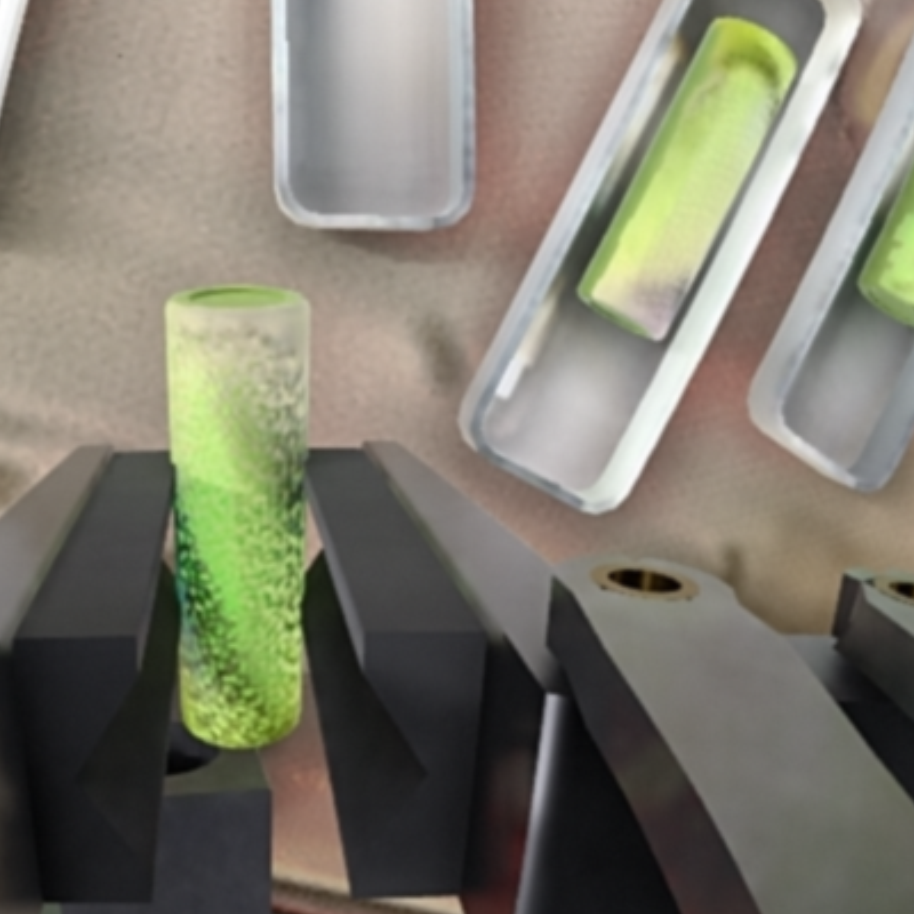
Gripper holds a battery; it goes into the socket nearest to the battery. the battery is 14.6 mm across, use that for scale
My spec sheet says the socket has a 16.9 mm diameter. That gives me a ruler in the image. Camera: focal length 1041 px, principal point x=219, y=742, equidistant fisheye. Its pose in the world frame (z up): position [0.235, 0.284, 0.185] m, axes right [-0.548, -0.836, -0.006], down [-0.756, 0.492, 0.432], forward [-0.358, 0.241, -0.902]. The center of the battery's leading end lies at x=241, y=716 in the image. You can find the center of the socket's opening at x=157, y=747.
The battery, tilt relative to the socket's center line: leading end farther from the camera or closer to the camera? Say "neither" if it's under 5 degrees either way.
farther

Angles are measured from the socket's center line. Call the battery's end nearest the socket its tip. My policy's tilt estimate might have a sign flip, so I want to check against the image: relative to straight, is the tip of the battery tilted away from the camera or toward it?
The tip is tilted away from the camera.
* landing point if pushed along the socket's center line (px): x=241, y=764

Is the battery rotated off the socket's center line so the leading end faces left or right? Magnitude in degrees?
right, 1 degree
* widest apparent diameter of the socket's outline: 128 px
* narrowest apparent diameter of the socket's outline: 56 px

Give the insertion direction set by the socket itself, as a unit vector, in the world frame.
[-0.84, 0.54, 0.00]

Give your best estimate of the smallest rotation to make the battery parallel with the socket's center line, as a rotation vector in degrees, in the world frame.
[5, 9, 0]

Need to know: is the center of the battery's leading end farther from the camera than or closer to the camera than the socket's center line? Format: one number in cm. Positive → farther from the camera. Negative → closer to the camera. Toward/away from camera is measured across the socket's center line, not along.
-0.57

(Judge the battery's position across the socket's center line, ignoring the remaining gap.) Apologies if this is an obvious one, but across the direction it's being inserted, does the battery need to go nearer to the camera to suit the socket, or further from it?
further

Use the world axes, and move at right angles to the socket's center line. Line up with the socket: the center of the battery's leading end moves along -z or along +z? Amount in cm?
-z, 0.53 cm
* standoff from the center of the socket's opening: 0.67 cm

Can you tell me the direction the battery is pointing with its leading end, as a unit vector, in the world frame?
[-0.83, 0.53, -0.18]
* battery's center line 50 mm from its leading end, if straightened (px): x=237, y=306
